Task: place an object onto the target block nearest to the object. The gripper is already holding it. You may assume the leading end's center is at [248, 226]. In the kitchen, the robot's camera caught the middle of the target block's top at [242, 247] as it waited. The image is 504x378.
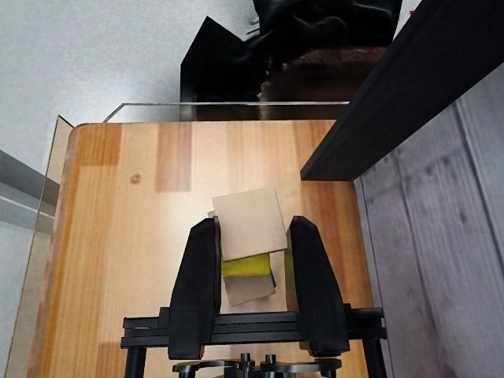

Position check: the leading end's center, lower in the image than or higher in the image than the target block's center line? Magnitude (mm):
8 mm higher

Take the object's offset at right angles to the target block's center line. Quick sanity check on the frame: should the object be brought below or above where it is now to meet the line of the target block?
Below

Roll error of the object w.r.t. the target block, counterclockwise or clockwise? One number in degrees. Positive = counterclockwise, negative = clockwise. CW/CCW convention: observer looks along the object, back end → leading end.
11

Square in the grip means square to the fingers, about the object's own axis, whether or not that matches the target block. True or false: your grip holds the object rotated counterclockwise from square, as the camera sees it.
True

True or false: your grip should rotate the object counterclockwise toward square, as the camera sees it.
False

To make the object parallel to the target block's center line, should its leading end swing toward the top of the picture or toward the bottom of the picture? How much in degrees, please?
2° down

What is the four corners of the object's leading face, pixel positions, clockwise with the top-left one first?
[213, 204], [271, 193], [284, 250], [224, 263]

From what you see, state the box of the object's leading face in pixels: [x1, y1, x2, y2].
[213, 193, 284, 263]

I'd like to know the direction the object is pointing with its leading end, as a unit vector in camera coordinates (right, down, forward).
[-0.07, 0.28, 0.96]

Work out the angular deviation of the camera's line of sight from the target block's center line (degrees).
7

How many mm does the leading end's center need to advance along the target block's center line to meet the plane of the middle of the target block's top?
Unclear when looking along the axis: roughly 10 to 27 mm. A look from the side would help.

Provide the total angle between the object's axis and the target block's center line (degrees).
2
